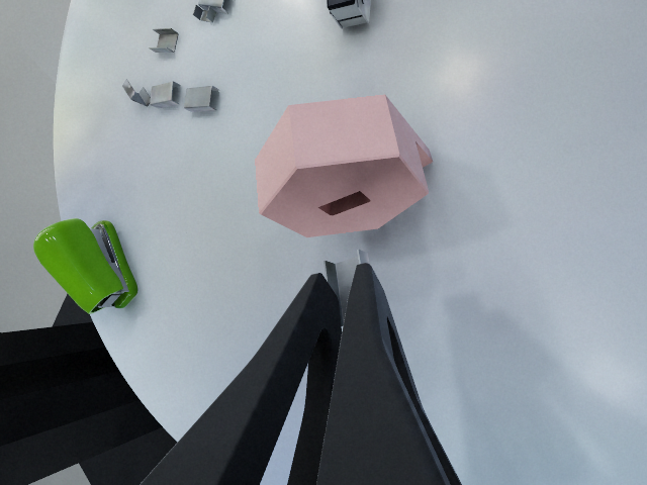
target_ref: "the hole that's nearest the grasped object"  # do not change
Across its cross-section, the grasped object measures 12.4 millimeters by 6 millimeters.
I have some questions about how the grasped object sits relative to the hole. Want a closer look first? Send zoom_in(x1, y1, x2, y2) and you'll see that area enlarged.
zoom_in(260, 120, 450, 310)
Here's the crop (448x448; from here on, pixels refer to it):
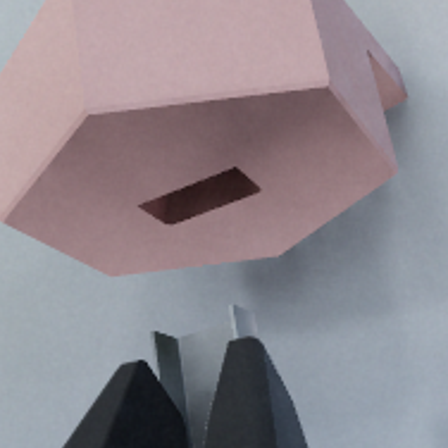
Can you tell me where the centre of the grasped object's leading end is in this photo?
[203, 322]
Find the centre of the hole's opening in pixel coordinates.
[200, 198]
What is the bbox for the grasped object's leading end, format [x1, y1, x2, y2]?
[150, 303, 256, 339]
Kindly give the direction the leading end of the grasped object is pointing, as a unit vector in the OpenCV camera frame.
[-0.12, -0.93, 0.35]
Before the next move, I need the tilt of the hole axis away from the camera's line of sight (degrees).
63°
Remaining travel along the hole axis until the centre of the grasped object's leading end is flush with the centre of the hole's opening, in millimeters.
20.2 mm
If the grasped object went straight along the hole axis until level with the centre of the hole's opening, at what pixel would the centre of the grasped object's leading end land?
[180, 183]
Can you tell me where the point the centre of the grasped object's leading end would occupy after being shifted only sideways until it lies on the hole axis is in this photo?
[223, 332]
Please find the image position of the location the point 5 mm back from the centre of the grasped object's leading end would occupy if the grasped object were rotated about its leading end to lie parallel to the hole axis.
[209, 360]
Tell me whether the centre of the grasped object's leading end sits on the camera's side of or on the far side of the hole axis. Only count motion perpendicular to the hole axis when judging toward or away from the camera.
Camera's side
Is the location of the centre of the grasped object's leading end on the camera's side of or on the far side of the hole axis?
Camera's side
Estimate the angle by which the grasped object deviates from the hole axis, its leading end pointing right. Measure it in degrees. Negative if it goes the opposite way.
1
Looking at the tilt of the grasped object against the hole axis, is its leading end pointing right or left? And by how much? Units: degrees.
Right, 1°
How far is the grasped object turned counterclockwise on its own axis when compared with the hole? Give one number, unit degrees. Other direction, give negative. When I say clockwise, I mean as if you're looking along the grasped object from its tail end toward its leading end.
6
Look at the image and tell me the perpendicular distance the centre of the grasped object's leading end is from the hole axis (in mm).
5.7 mm
